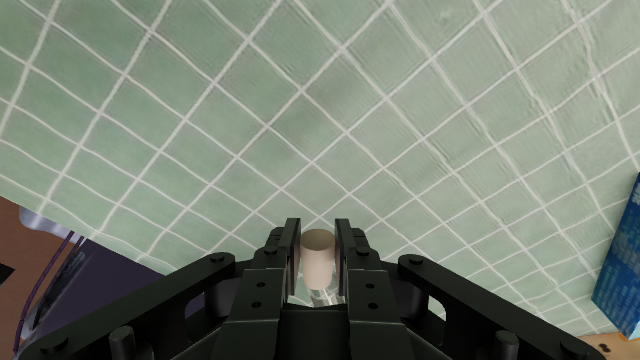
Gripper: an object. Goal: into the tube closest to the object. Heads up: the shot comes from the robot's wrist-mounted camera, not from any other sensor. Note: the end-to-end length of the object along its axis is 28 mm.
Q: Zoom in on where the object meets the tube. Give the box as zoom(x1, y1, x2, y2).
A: zoom(270, 210, 370, 310)
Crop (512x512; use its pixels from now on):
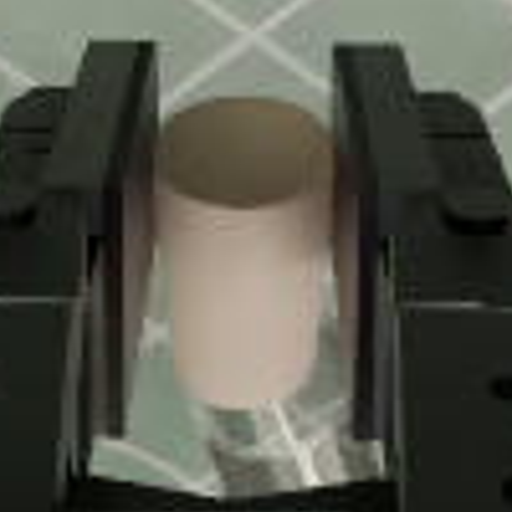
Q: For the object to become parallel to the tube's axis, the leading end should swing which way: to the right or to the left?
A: right
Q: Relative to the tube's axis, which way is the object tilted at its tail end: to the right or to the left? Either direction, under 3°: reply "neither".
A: right
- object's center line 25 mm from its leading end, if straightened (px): (185, 209)
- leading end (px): (243, 358)
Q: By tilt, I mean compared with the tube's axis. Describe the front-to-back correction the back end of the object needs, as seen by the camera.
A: Leaning toward the camera
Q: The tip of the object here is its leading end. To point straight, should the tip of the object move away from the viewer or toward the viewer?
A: away
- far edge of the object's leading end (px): (222, 310)
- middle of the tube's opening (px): (270, 373)
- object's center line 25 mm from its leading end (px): (243, 168)
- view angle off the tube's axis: 36°
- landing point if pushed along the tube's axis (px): (251, 380)
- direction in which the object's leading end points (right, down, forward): [-0.01, 0.90, 0.43]
